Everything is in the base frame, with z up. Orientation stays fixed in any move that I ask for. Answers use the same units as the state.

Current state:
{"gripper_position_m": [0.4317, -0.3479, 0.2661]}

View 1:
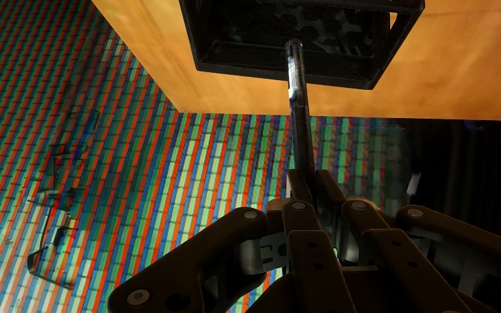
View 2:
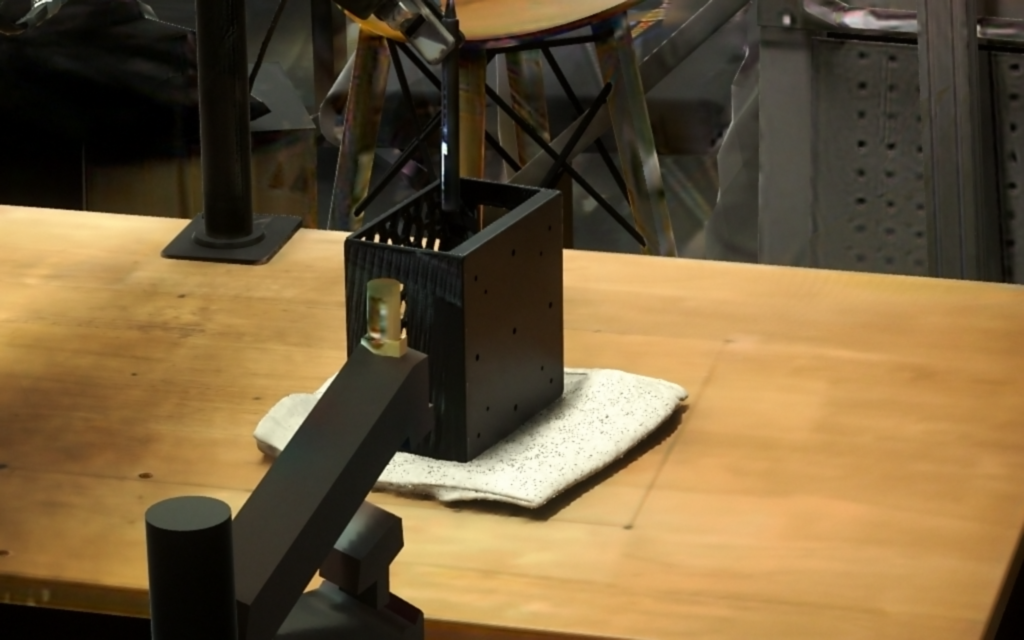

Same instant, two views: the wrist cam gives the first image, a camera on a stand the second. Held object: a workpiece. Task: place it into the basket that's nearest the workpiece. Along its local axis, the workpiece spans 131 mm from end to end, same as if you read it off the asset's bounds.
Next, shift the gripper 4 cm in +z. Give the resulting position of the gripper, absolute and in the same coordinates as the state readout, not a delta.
[0.4317, -0.3479, 0.3061]

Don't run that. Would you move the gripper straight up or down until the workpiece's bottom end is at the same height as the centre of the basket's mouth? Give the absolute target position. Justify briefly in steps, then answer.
Now at [0.4317, -0.3479, 0.2661]
Move by [0.0000, 0.0000, -0.0011]
x: 0.4317 + 0.0000 = 0.4317
y: -0.3479 + 0.0000 = -0.3479
z: 0.2661 - 0.0011 = 0.2650
Answer: [0.4317, -0.3479, 0.2650]
